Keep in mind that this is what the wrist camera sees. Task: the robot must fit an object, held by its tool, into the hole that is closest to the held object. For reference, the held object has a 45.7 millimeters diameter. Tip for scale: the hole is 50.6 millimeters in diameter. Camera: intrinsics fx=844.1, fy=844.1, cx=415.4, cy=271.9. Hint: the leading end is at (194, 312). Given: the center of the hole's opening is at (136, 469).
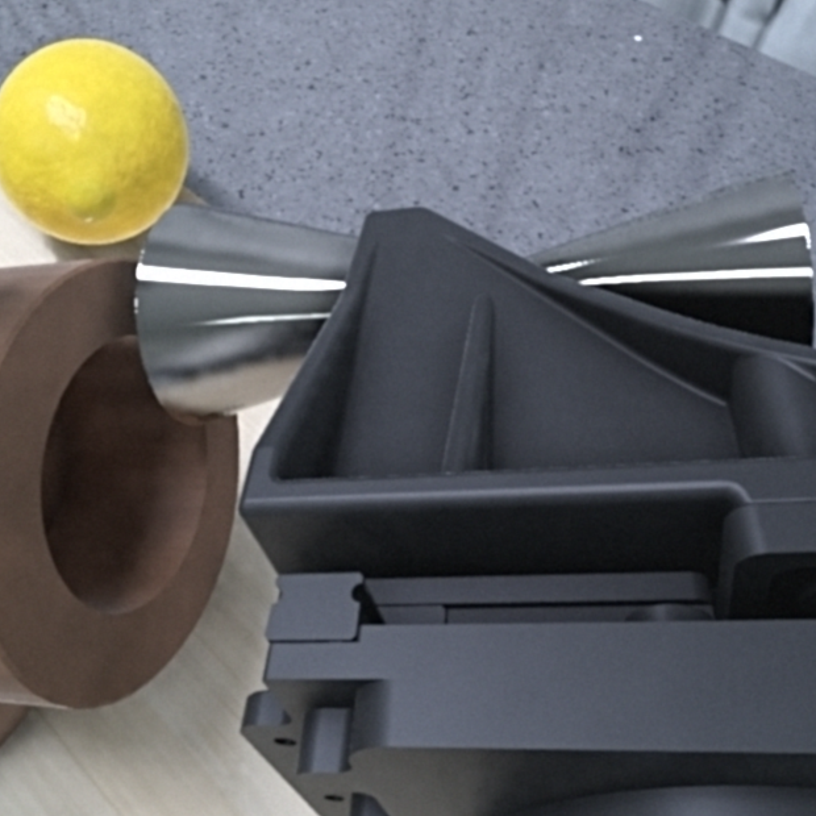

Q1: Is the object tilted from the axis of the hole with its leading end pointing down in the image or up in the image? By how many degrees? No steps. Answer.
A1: 0°
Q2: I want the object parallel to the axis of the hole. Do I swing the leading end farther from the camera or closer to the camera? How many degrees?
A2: 4° farther
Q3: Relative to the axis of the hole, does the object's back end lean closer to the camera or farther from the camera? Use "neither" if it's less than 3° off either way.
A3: farther
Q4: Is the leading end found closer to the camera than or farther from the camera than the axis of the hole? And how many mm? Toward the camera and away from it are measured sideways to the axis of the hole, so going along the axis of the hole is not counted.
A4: 13 mm farther
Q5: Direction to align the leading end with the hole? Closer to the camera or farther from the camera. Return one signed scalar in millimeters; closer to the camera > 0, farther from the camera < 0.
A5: +13
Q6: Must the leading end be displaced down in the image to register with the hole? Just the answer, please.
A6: yes
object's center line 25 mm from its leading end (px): (308, 306)
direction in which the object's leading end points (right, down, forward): [-0.97, 0.07, 0.22]
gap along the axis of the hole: 5 mm
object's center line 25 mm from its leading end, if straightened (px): (305, 305)
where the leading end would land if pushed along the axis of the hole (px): (174, 314)
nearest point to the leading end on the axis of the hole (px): (157, 469)
